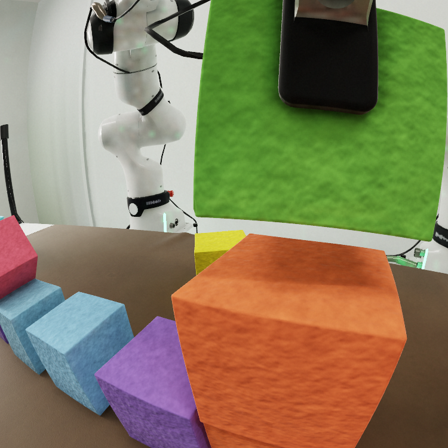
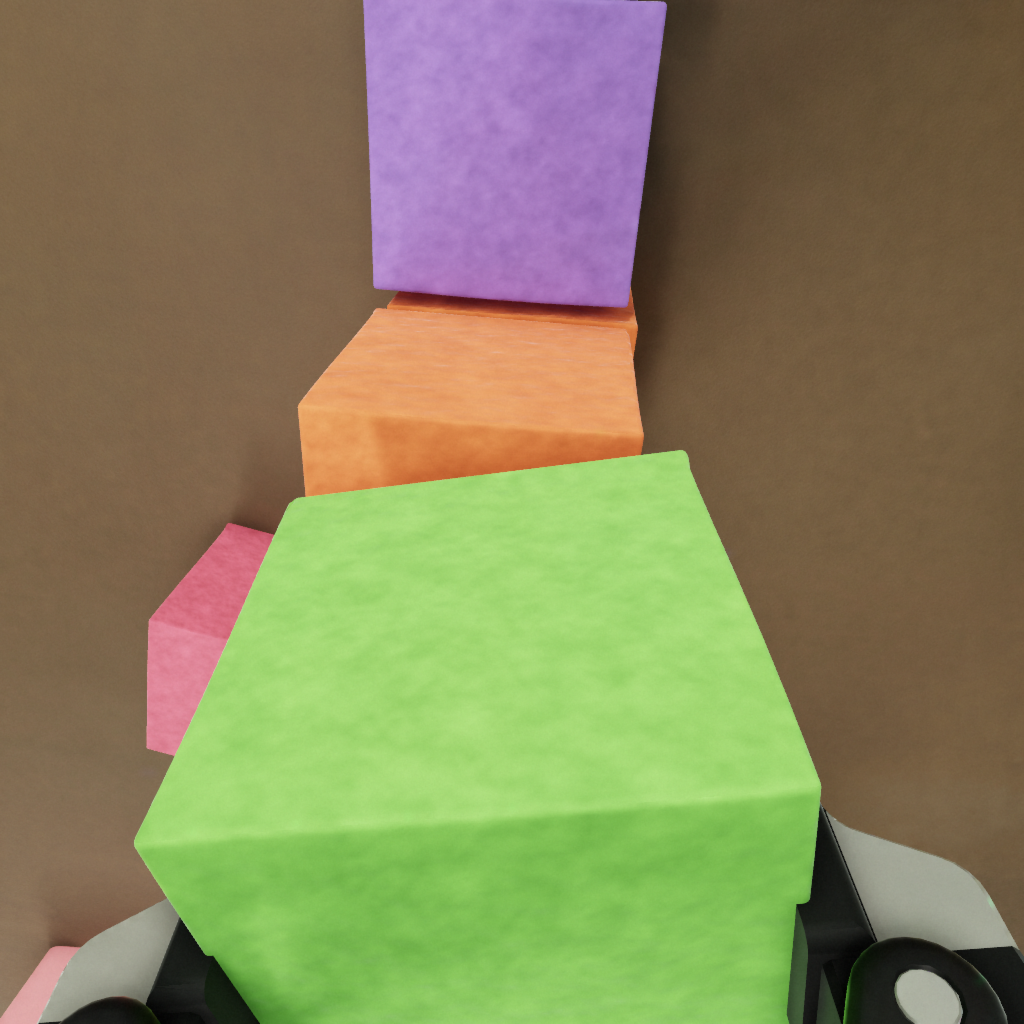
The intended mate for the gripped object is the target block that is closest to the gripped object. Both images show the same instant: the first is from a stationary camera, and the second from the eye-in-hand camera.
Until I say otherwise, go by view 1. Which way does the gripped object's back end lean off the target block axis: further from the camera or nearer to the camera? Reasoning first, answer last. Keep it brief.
If it were straight, the gripped object would be seen about 79° from end-on
It's seen about 83° from end-on
Its back end leans 83 - 79 = 4° further from the camera, so its leading end points nearer to the camera
So: further

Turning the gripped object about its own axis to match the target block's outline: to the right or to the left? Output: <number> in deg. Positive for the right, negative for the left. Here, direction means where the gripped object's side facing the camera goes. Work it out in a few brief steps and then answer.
Across its leading end, its midline runs from (224, 203) to (393, 220)
Matched to the target block, that would run from (229, 201) to (398, 223)
So it's rolled about 12° to the right
So: -12

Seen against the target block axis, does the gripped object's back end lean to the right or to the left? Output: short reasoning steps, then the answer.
Leading end at (311, 209)
30 mm back along its center line: (318, 124)
If it were straight, that would be at (315, 123)
The difference has a component of 3.4 px to the right
At about 3.01 px/mm, that's 3.4 / 3.01 = 1.1 mm
Its back end leans asin(1.1 / 30) = 2° that way, so its leading end points to the left
So: right

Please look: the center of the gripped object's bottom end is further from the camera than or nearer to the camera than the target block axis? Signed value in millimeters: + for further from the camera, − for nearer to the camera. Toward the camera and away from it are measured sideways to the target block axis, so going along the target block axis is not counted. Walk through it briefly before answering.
View 1: leading end at (311, 209), target block at (303, 267)
View 2: leading end at (513, 624), target block at (463, 565)
Let g be the gap along the axis, d the offset away from view 1's camera, and s the offset to the right in view 1
s ≈ 1.0 mm
In view 1 it looks 20.2 mm out along the axis: 0.92 g + 0.4 d = 20.2
In view 2 it looks 10.9 mm across the axis (right is positive): 0.96 d + 0.29 s = 10.9
Solving: g = 17.2 mm, d = 11.1 mm
So: 11.1
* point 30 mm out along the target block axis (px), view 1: (309, 175)
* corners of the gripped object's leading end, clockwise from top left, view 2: (293, 496), (686, 447), (694, 728), (383, 758)
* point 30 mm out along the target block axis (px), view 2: (440, 669)
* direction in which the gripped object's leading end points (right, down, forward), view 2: [0.00, -0.53, 0.85]
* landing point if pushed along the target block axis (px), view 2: (520, 568)
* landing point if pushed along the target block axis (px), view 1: (307, 255)
